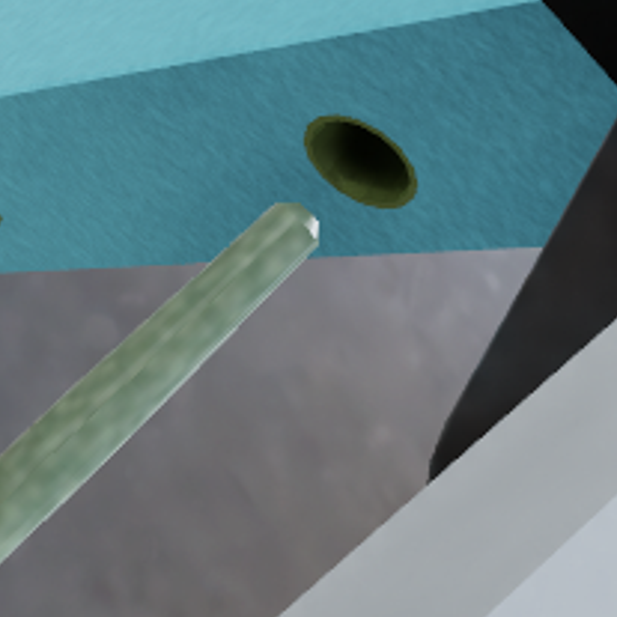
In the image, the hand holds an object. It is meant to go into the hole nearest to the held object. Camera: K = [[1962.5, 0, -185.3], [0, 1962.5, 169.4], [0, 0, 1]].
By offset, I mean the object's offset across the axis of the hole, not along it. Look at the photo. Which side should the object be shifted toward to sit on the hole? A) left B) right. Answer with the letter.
B
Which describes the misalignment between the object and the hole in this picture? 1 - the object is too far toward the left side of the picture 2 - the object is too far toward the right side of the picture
1
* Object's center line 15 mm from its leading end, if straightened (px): (188, 368)
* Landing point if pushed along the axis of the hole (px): (348, 160)
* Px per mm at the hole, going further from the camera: 8.5
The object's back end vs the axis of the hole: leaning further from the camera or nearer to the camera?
Further
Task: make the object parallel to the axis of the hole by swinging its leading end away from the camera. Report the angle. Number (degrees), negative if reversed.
25
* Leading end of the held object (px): (307, 213)
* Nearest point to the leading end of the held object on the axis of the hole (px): (319, 215)
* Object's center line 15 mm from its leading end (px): (148, 366)
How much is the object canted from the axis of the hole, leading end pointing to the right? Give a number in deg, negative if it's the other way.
8
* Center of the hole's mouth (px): (359, 162)
